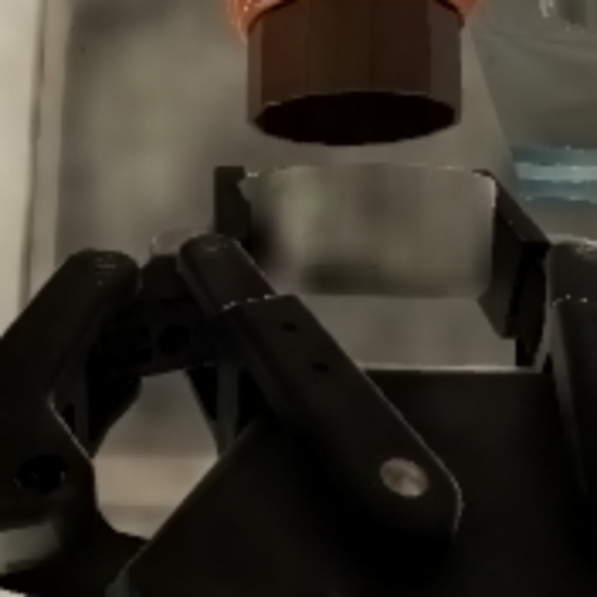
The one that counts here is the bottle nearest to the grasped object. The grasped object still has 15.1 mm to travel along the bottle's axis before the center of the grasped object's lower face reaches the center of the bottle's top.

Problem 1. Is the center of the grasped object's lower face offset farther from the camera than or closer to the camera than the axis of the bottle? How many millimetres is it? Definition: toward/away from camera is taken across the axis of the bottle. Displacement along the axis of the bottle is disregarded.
Can't tell exactly from this view: probably between 7.0 mm closer and 6.0 mm farther. I'd look again from closer, or from another side.
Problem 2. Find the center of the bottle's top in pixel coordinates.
(351, 122)
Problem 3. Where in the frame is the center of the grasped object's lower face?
(361, 185)
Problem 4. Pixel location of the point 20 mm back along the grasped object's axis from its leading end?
(361, 277)
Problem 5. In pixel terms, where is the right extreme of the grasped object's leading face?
(494, 186)
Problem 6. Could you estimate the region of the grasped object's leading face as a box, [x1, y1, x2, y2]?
[238, 161, 494, 203]
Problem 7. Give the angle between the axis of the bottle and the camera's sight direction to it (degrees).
75 deg
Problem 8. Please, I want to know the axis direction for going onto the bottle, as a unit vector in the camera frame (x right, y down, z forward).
[0.03, -0.99, 0.15]
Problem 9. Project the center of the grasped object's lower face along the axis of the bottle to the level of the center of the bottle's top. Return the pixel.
(361, 119)
